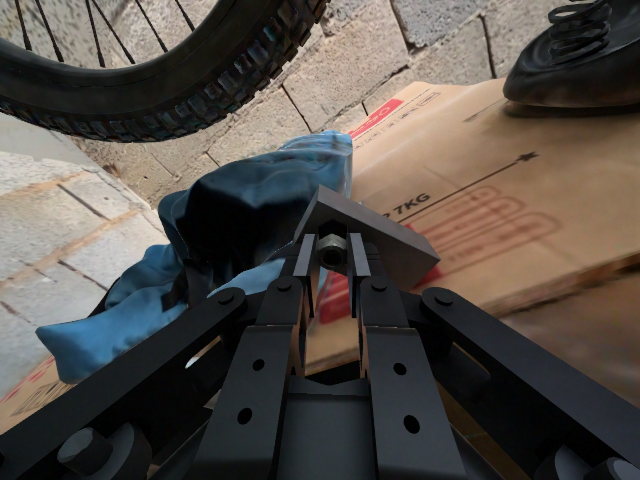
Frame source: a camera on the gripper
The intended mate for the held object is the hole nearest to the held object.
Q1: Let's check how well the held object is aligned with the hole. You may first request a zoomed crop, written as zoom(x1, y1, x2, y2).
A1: zoom(270, 180, 370, 280)
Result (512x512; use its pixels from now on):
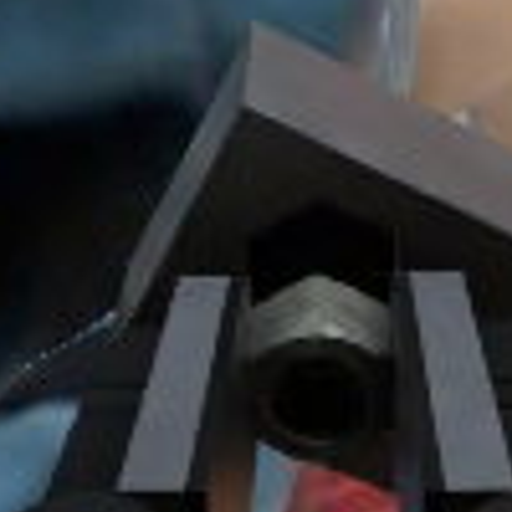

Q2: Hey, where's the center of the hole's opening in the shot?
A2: (320, 278)

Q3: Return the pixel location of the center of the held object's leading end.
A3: (319, 342)

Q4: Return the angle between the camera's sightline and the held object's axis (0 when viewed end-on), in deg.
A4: 31

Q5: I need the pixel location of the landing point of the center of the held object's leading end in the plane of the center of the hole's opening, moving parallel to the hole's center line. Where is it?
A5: (318, 293)

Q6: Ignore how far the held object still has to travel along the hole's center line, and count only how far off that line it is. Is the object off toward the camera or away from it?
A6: away

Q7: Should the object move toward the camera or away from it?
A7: toward

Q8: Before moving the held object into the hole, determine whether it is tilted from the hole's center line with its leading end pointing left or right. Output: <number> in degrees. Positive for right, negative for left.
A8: 1

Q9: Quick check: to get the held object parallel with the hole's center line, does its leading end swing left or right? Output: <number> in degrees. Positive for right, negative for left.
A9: -1
